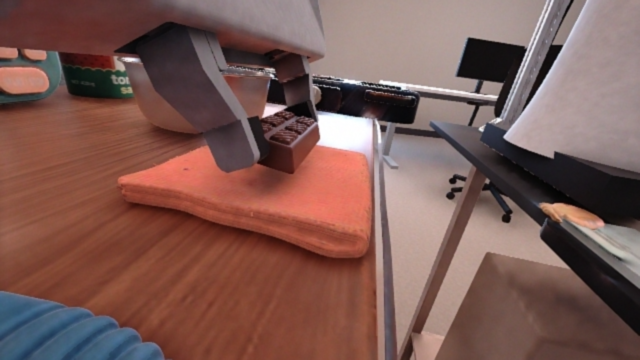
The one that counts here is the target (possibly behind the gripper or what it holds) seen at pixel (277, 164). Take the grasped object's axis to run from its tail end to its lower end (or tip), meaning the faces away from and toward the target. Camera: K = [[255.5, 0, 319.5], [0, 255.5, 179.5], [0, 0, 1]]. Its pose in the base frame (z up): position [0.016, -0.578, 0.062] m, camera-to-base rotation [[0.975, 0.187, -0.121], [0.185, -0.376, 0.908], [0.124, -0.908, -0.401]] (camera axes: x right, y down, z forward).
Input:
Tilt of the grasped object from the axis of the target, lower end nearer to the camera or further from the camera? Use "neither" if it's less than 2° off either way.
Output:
Further
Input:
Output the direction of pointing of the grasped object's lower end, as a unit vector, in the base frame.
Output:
[-0.13, 0.00, -0.99]
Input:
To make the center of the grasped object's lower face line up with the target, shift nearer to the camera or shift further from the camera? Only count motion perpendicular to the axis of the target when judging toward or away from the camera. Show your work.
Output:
Lower end at (280,144), target at (277,164)
Gap along the axis ≈ 10.3 mm
Pushed straight on, it lands at (279,161)
Its miss has a component of 2.8 px further from the camera
Scale that way ≈ 0.62 px/mm
Offset = 2.8 / 0.62 = 4.5 mm
So: Nearer
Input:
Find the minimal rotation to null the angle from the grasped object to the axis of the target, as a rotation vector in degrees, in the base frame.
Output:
[0, -8, 0]
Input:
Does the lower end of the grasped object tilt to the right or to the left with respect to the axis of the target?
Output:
Left
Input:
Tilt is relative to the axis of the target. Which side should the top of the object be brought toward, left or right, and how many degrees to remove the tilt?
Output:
Left, 7°
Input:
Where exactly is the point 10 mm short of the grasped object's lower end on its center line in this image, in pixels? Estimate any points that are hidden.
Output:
(283,127)
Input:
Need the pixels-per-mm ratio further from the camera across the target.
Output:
0.6
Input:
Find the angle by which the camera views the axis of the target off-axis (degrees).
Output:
69
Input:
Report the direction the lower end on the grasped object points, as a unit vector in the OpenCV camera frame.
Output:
[-0.25, 0.87, 0.42]
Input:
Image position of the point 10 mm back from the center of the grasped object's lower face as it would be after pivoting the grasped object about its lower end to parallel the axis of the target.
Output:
(281,127)
